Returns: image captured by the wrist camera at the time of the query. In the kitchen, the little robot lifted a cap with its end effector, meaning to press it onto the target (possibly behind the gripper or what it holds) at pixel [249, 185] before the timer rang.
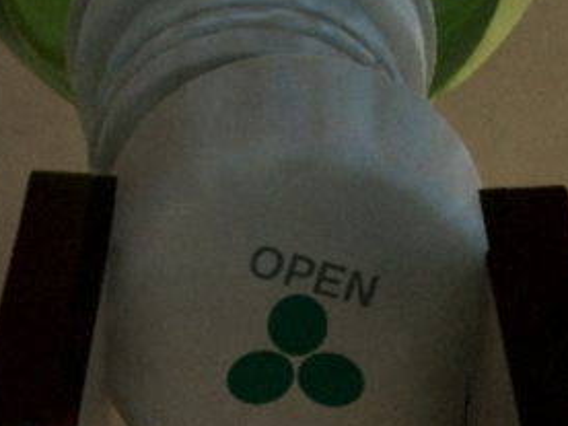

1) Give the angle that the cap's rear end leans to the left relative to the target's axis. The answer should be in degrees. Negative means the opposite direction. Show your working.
Leading end at (293, 225)
10 mm back along its center line: (295, 285)
If it were straight, that would be at (295, 306)
The difference has a component of 0.5 px to the left
At about 13.49 px/mm, that's 0.5 / 13.49 = 0.0 mm
Its rear end leans asin(0.0 / 10) = 0° that way
Final answer: 0

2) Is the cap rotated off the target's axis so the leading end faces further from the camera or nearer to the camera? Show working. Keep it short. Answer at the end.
If it were straight, the cap would be seen about 37° from end-on
It's seen about 27° from end-on
Its rear end leans 37 - 27 = 10° nearer to the camera, so its leading end points further from the camera
Final answer: further
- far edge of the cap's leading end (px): (294, 392)
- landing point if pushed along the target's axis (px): (292, 184)
